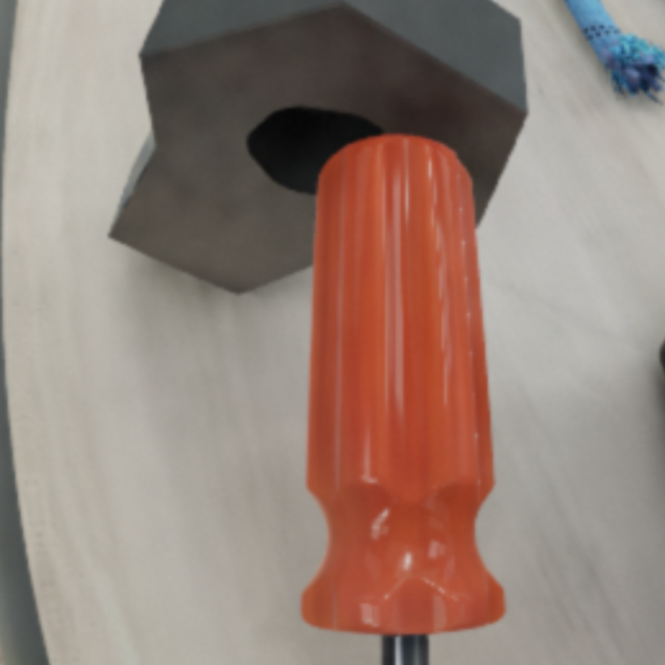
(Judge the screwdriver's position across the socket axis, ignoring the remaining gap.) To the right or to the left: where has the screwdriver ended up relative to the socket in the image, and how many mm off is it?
To the right, 15 mm
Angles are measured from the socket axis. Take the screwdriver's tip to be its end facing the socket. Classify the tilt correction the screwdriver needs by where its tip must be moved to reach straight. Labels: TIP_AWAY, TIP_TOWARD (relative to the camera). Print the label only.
TIP_AWAY
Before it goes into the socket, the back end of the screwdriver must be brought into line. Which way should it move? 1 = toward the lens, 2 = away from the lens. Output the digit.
1
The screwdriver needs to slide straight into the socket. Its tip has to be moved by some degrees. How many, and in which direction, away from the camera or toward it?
4 degrees, away from the camera.
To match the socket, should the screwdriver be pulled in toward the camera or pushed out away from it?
Pushed out
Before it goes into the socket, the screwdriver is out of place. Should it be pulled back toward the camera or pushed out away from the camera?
Pushed out
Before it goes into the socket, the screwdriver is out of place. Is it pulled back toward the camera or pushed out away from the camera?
Pulled back
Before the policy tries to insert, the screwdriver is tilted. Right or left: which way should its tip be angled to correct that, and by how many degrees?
Right, 5 degrees
